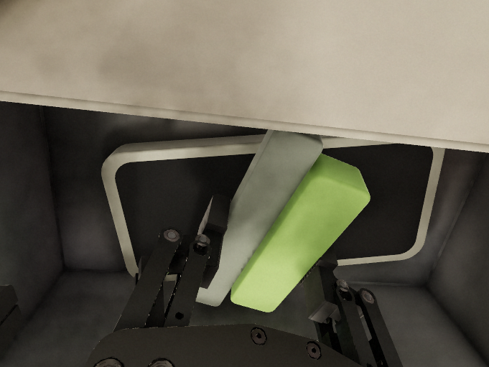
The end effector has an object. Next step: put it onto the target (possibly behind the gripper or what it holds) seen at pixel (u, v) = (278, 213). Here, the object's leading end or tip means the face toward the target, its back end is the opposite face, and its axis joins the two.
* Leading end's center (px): (266,229)
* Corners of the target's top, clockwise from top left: (93,153), (451,129), (422,259), (129,286)
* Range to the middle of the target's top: 15.4 cm
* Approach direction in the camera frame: [-0.07, -0.40, 0.91]
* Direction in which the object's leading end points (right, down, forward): [0.04, -0.58, 0.81]
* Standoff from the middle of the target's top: 20.8 mm
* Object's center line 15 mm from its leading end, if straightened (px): (270,251)
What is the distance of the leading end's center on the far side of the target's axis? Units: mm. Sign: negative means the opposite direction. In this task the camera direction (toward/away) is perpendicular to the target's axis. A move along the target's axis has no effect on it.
-7.3
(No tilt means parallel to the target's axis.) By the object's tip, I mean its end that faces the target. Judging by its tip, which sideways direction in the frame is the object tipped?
Right
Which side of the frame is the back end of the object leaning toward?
Left
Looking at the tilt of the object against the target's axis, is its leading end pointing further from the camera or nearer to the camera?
Nearer
